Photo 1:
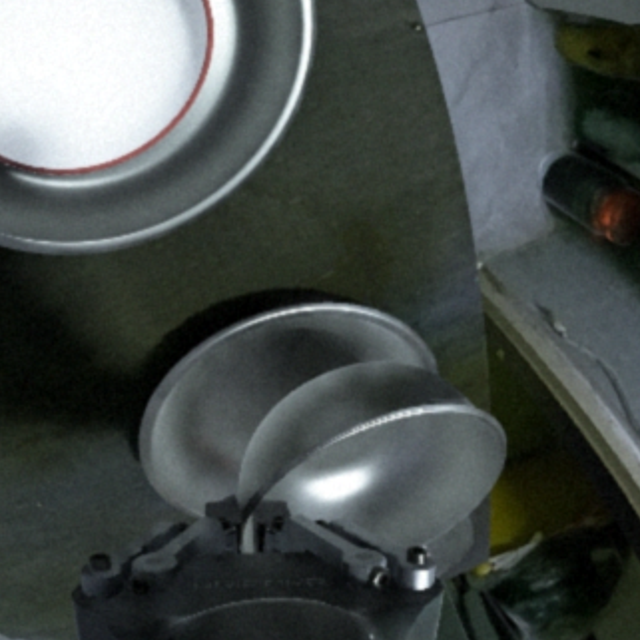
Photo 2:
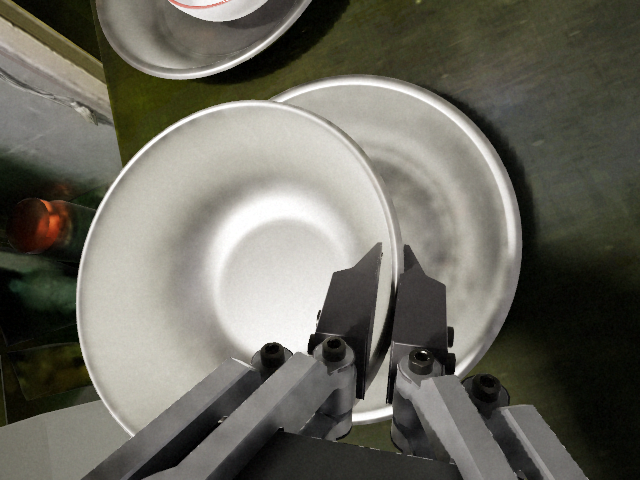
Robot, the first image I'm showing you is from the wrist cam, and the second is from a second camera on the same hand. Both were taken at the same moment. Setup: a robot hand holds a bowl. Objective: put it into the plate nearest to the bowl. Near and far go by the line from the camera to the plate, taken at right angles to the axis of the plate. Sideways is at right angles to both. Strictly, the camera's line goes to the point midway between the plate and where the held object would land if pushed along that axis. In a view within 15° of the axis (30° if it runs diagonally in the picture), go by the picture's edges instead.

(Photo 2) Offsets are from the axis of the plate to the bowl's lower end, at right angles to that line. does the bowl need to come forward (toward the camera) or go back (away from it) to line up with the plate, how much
forward, 10 mm

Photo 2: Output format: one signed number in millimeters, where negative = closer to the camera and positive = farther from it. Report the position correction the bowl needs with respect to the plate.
-10

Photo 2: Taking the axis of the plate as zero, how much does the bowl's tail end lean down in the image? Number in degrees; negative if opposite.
-2

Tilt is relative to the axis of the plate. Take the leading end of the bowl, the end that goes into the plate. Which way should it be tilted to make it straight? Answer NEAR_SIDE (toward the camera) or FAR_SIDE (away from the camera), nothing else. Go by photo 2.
FAR_SIDE

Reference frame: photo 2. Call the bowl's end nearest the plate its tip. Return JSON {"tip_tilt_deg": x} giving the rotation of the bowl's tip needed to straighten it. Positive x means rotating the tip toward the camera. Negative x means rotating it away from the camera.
{"tip_tilt_deg": -3}

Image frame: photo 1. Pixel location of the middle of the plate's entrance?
(298, 440)

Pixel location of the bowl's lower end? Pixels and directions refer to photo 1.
(340, 424)

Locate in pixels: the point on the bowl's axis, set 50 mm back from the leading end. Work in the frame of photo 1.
(378, 509)

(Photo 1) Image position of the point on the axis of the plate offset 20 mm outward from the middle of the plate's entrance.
(308, 469)

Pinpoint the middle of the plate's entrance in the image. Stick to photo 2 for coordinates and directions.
(328, 239)

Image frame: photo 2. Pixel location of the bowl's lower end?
(280, 286)

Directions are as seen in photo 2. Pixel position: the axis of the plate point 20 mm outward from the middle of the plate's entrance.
(314, 231)

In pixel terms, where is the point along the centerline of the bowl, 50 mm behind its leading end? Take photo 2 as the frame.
(218, 270)

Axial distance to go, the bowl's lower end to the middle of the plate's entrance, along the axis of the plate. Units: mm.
15 mm

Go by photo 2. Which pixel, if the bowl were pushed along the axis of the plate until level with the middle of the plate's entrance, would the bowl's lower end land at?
(292, 287)

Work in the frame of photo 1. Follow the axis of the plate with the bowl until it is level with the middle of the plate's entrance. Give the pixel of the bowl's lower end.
(331, 403)

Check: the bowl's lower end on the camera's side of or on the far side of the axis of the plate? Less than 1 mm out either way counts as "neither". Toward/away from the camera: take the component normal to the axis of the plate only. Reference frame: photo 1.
Camera's side

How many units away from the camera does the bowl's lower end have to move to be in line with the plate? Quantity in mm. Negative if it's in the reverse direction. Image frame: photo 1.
17
